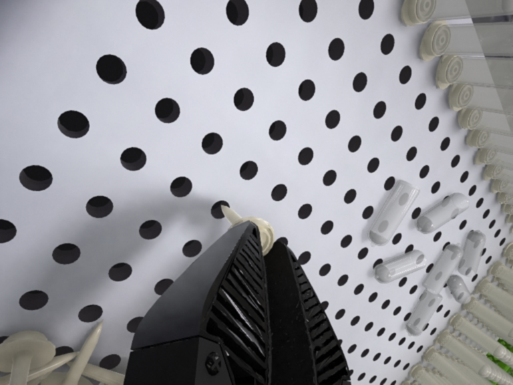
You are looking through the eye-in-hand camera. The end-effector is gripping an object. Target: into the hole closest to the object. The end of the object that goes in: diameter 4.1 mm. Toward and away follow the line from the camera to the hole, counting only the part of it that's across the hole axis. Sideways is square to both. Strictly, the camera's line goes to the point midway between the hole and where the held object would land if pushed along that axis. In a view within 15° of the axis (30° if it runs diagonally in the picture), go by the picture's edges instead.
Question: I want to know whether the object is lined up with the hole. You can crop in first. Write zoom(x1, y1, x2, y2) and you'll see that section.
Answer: zoom(180, 160, 280, 260)
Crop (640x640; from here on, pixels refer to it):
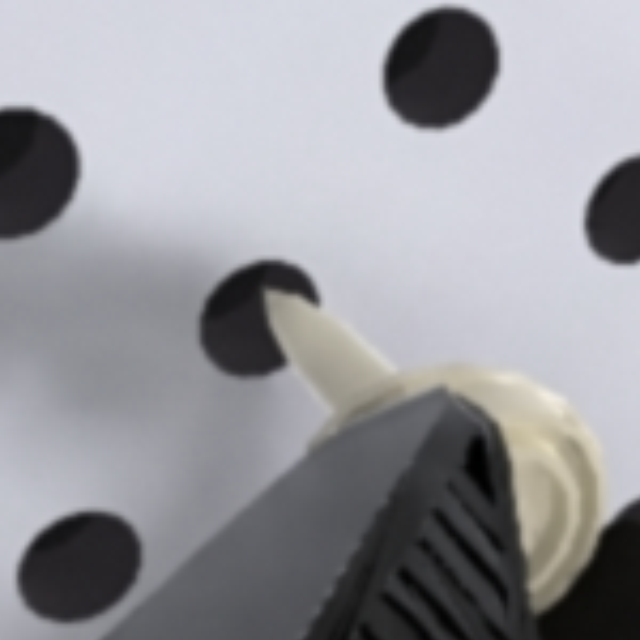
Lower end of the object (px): (263, 288)
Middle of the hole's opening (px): (260, 319)
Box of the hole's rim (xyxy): [199, 260, 319, 377]
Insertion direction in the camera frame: [-0.46, -0.37, 0.81]
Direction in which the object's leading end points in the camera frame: [-0.47, -0.37, 0.80]
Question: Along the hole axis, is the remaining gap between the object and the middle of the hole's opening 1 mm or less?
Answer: Yes
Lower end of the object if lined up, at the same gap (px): (261, 321)
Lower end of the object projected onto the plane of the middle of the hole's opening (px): (261, 286)
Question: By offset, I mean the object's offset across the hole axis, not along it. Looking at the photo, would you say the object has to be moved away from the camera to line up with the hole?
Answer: Yes
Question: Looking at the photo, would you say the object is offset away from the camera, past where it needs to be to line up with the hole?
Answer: No
